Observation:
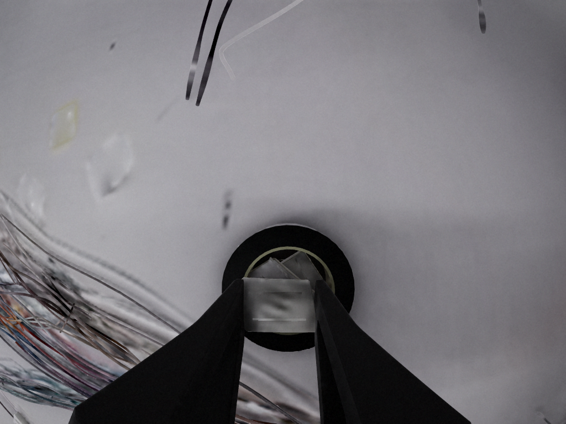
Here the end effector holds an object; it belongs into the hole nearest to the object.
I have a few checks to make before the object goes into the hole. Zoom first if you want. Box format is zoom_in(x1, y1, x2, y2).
zoom_in(200, 180, 380, 360)
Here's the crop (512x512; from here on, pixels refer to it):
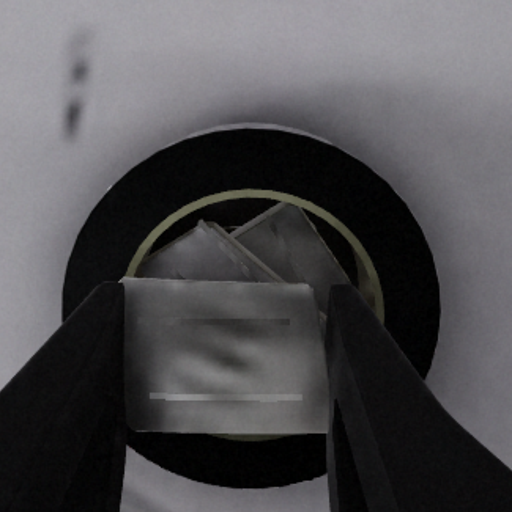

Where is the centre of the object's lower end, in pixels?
x=228, y=351

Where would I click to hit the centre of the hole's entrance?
x=251, y=320

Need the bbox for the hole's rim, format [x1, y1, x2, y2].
[127, 196, 376, 432]

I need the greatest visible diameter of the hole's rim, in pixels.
250 px

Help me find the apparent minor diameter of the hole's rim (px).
236 px

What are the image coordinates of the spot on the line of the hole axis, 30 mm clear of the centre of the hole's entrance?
x=251, y=393

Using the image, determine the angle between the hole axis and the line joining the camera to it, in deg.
16 degrees

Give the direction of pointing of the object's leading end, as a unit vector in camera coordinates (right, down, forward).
[0.03, 0.23, 0.97]

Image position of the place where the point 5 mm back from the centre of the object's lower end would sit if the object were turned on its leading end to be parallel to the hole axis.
x=227, y=363

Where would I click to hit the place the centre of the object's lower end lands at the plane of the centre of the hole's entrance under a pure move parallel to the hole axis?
x=229, y=336

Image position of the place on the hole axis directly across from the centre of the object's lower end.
x=251, y=336

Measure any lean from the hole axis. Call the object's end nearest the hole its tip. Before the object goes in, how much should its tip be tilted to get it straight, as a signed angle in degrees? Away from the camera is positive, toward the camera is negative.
-13°

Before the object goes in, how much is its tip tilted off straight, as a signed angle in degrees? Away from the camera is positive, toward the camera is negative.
+13°

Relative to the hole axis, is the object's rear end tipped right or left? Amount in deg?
Left, 1 degree

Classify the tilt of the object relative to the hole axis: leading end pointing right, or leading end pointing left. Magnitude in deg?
Right, 1 degree

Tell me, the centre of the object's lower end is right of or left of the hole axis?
Left

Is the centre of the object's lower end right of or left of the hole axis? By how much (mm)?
Left, 3.0 mm

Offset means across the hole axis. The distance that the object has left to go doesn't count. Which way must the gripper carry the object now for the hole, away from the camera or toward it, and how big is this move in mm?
Toward the camera, 2.5 mm.
